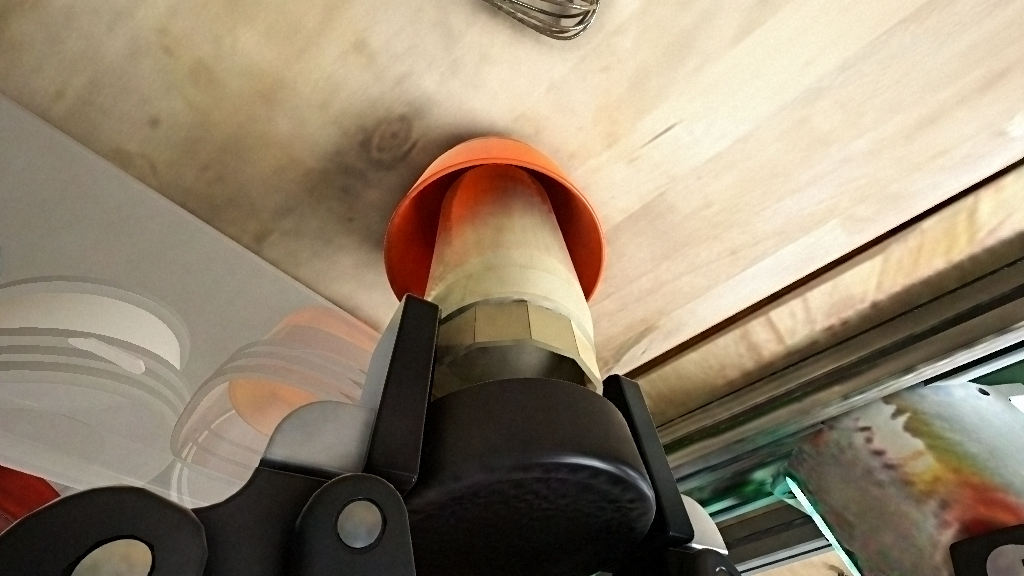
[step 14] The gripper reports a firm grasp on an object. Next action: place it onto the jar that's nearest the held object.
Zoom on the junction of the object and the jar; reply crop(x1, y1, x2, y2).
crop(330, 210, 690, 570)
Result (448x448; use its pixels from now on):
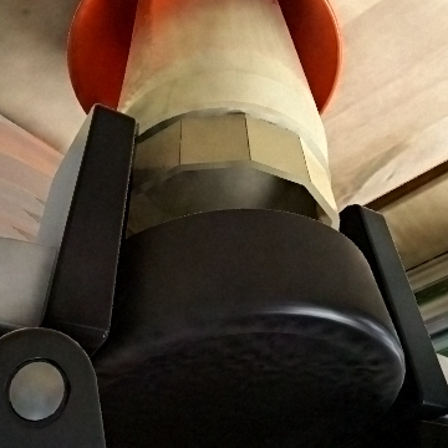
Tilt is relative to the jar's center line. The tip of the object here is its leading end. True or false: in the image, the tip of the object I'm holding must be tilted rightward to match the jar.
True
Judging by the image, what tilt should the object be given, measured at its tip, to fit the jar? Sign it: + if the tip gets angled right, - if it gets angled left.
3°
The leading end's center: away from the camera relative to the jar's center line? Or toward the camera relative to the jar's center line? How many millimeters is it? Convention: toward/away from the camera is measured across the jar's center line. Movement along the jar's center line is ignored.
away, 0.5 mm
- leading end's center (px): (223, 311)
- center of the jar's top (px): (222, 248)
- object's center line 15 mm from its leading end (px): (233, 412)
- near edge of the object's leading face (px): (218, 206)
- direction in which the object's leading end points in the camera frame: [-0.10, -0.57, 0.82]
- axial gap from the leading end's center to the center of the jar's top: 12.0 mm
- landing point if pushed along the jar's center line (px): (220, 249)
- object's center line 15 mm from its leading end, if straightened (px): (228, 412)
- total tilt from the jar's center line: 3°
